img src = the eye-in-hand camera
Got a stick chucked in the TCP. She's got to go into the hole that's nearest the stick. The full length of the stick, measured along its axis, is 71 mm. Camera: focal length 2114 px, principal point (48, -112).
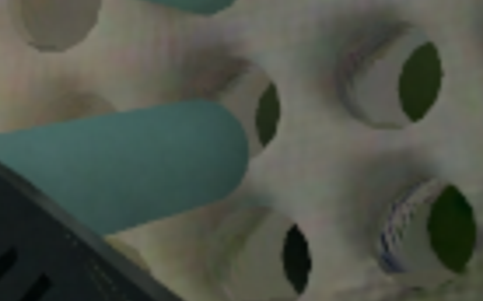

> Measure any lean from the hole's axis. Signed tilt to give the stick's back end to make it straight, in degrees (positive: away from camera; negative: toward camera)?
+4.0°
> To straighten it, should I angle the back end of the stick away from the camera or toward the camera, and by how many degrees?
Away from the camera, 4.0 degrees
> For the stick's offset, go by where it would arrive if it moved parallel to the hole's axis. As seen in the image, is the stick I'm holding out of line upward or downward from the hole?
downward
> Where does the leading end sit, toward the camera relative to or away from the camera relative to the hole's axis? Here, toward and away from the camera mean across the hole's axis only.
Away
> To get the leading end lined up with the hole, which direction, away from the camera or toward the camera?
Toward
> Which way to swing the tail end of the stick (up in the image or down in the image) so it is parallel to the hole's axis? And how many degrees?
5.0° up
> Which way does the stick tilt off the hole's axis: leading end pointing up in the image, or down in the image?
Up
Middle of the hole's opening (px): (229, 110)
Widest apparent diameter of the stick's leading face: 106 px
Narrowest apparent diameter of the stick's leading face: 99 px
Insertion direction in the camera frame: [0.41, 0.14, 0.90]
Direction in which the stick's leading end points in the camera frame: [0.35, 0.05, 0.94]
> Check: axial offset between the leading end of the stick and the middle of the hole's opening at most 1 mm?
Yes
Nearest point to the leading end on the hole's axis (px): (226, 109)
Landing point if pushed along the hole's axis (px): (201, 151)
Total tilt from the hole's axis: 6.4°
